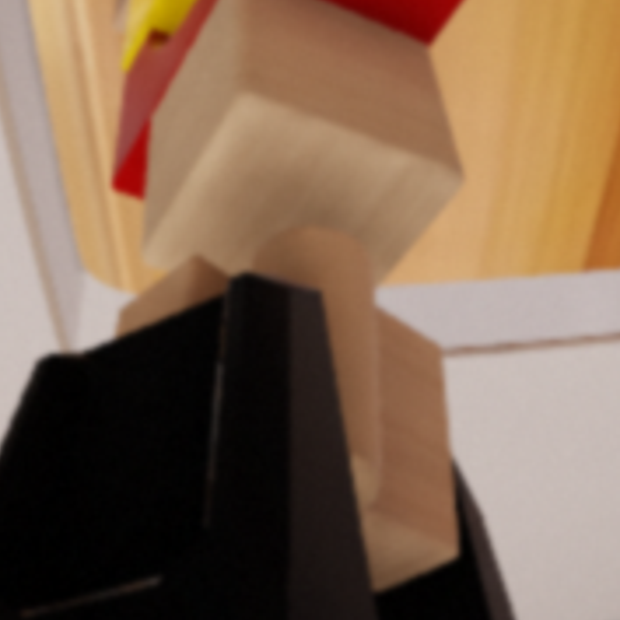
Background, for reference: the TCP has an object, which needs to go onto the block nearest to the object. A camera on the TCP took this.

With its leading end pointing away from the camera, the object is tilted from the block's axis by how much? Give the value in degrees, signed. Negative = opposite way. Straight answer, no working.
1
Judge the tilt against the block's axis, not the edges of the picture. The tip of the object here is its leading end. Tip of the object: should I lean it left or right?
Left.
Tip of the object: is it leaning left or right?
Right.
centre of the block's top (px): (299, 228)
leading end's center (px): (282, 327)
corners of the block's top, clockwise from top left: (240, 97), (471, 184), (346, 331), (136, 267)
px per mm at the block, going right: 8.6
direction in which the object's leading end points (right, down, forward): [0.02, -0.58, 0.81]
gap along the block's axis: 14.7 mm
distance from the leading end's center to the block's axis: 2.6 mm
